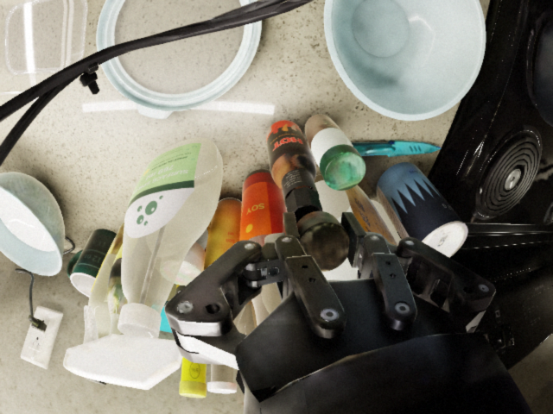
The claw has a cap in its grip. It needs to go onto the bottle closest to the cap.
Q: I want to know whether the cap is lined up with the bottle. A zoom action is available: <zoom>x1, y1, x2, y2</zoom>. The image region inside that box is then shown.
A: <zoom>260, 140, 390, 270</zoom>
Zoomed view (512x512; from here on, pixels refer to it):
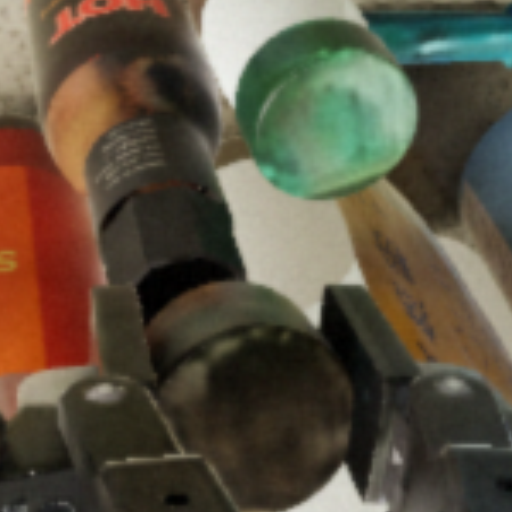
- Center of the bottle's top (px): (184, 305)
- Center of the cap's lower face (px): (227, 371)
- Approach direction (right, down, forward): [-0.09, -0.64, 0.76]
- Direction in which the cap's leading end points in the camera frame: [-0.01, -0.26, 0.96]
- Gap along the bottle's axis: 25 mm
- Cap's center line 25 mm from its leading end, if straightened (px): (258, 483)
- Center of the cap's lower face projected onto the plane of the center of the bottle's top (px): (201, 278)
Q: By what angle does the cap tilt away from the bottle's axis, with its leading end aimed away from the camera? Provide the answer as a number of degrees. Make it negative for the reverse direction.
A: 25
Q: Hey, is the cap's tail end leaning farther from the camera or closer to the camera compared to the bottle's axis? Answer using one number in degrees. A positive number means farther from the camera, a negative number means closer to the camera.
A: -25
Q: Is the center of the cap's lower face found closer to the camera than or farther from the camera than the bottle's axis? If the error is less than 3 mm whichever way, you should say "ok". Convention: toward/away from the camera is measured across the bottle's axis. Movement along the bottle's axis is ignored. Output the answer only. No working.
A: Closer
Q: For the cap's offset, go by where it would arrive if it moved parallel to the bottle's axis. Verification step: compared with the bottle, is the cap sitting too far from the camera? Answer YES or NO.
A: NO
